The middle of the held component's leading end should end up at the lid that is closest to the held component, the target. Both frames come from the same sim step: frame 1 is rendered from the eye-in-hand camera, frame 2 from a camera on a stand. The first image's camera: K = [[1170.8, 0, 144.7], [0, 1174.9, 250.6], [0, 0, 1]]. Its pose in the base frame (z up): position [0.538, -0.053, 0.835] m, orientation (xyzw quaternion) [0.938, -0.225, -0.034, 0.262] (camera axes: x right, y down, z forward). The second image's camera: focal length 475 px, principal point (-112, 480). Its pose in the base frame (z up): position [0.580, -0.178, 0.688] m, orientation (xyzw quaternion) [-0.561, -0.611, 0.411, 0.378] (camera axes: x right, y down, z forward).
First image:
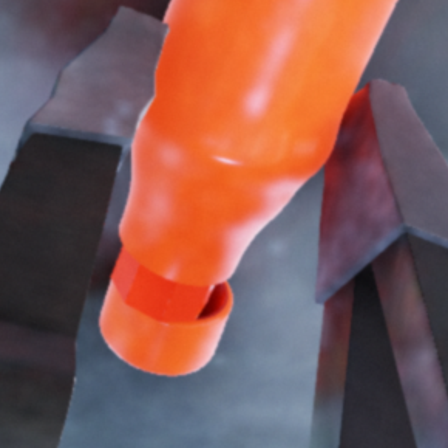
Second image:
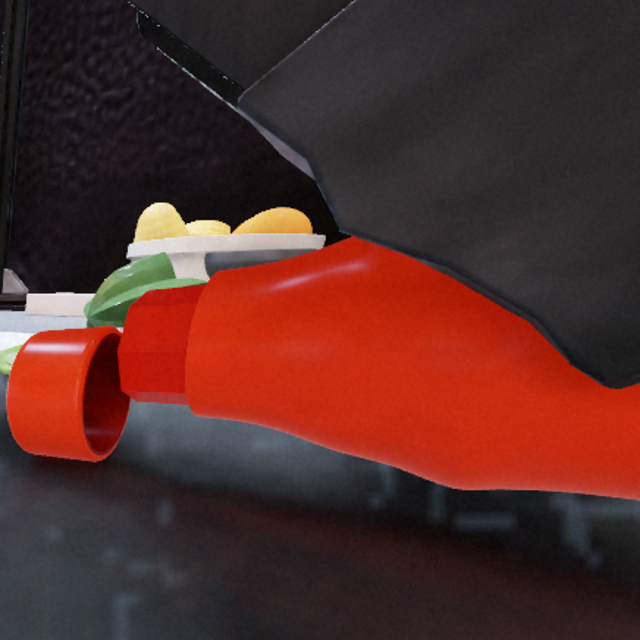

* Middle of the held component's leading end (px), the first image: (158, 290)
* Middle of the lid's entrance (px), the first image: (174, 282)
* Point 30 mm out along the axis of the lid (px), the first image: (228, 129)
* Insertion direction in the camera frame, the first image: [-0.25, 0.77, 0.58]
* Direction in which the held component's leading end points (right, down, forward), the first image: [-0.31, 0.77, 0.55]
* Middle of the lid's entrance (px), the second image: (108, 395)
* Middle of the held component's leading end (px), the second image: (141, 347)
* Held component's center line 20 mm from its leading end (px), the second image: (319, 344)
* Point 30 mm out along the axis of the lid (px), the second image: (394, 403)
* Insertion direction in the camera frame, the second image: [-0.70, -0.15, 0.70]
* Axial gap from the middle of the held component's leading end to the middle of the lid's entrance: 3.0 mm
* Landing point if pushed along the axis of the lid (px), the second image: (120, 348)
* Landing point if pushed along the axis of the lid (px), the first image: (154, 304)

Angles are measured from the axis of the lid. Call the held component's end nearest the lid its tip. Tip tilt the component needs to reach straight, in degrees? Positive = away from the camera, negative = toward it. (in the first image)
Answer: +2.0°

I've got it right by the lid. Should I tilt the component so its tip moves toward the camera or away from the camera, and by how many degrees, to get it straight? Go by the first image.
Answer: Tip away from the camera, 2.0°

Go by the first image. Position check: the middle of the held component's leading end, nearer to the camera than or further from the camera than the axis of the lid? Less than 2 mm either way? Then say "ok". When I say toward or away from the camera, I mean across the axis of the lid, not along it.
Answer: Nearer

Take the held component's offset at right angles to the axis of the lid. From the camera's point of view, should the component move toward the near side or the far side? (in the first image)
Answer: Toward the far side.

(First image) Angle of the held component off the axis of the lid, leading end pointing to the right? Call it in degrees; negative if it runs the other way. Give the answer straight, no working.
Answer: -3.4

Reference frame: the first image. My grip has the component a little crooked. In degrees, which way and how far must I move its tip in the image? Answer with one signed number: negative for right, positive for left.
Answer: -3.4°

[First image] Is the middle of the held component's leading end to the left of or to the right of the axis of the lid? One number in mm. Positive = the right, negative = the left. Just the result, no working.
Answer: -2.0

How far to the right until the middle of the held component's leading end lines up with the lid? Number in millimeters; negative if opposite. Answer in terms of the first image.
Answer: 2.0
